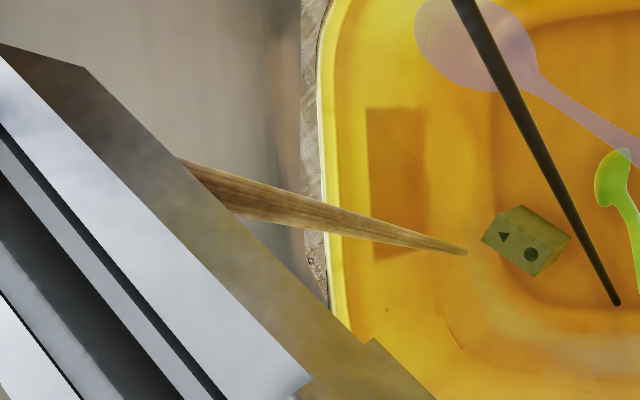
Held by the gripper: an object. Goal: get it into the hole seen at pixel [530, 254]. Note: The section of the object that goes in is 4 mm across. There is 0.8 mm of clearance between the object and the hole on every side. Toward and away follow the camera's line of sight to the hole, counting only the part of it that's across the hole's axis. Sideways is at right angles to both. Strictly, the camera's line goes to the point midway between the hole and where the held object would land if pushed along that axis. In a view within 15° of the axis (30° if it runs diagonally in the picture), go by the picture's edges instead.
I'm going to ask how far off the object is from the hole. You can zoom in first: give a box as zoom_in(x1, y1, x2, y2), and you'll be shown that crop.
zoom_in(430, 170, 590, 330)
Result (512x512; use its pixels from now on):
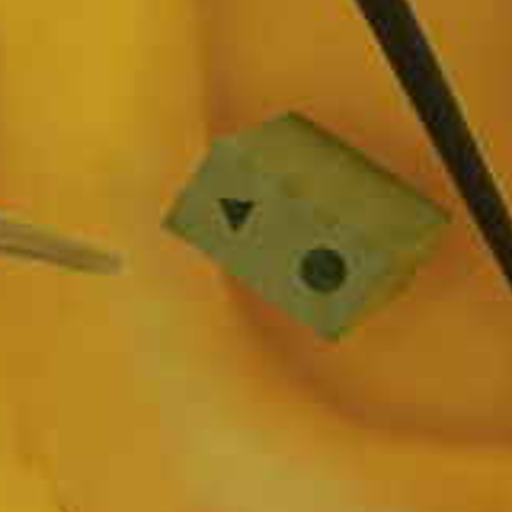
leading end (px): (109, 264)
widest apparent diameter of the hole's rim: 48 px
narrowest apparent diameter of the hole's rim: 45 px
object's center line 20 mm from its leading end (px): (61, 252)
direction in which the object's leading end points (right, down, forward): [0.42, 0.13, 0.90]
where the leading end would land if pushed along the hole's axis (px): (215, 214)

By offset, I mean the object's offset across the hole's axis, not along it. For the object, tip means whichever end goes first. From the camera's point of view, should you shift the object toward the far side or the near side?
The near side

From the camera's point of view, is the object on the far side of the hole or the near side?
The far side

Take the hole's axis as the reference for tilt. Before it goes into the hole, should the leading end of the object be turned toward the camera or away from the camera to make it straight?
toward

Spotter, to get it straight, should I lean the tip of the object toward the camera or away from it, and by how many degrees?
Toward the camera, 10°

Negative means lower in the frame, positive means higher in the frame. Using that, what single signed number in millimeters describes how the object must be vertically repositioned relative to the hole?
-12 mm

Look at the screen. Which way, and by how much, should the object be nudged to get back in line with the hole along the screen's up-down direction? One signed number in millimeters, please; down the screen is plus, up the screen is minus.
+12 mm

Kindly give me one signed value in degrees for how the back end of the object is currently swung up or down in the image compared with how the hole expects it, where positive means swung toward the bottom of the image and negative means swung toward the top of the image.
-8°

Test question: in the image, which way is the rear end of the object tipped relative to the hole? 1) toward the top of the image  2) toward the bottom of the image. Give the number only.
1
